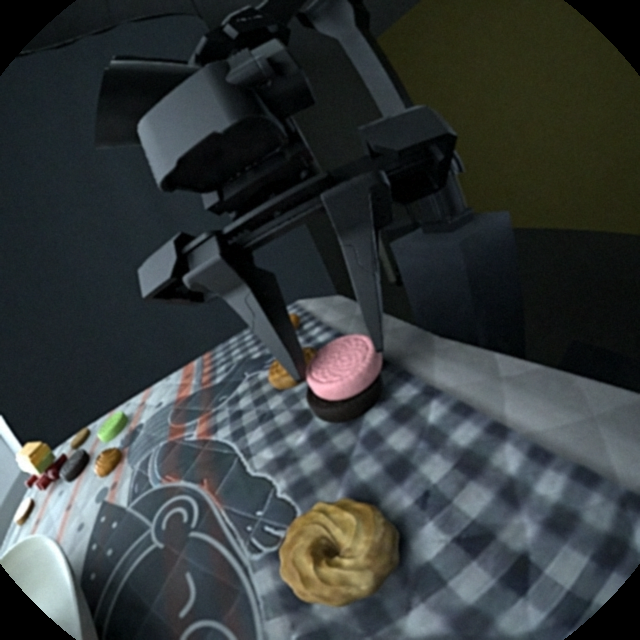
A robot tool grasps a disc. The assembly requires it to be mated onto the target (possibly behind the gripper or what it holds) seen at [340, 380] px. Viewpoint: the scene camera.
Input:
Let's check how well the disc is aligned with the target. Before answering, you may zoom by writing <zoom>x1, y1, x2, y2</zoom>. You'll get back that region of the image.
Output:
<zoom>270, 270, 430, 430</zoom>
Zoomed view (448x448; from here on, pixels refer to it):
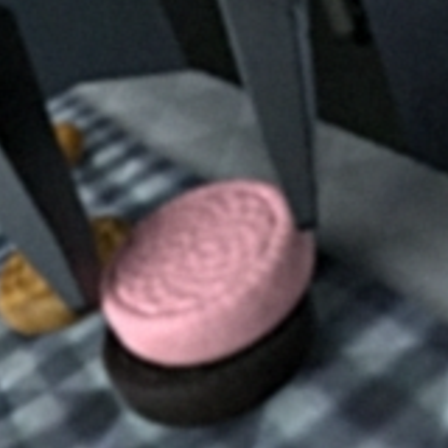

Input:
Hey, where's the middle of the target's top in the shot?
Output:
(197, 310)

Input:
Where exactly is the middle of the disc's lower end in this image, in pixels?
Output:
(215, 284)

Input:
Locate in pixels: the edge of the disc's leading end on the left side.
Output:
(123, 335)

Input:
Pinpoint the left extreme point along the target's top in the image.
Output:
(97, 356)

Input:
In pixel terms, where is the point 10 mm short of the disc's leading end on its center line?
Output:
(192, 245)

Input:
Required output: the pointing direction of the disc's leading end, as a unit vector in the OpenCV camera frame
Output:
[0.46, 0.79, 0.41]

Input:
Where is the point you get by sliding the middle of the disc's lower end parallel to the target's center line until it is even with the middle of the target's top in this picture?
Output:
(220, 293)

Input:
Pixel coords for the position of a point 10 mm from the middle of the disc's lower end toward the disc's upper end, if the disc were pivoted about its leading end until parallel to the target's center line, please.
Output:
(195, 242)

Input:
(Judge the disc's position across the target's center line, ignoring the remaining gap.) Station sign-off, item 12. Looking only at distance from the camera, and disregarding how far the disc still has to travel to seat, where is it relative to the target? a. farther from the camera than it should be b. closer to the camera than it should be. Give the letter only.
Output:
a

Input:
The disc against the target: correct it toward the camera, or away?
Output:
toward the camera

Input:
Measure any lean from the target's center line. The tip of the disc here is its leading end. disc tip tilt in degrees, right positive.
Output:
4

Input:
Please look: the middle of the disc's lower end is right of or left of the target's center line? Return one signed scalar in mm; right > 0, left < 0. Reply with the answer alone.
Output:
5.1

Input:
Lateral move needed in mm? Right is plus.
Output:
-5.1 mm

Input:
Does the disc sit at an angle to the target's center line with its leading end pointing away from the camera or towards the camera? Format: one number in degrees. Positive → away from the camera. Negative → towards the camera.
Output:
3

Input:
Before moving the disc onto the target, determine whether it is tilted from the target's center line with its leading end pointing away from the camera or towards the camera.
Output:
away
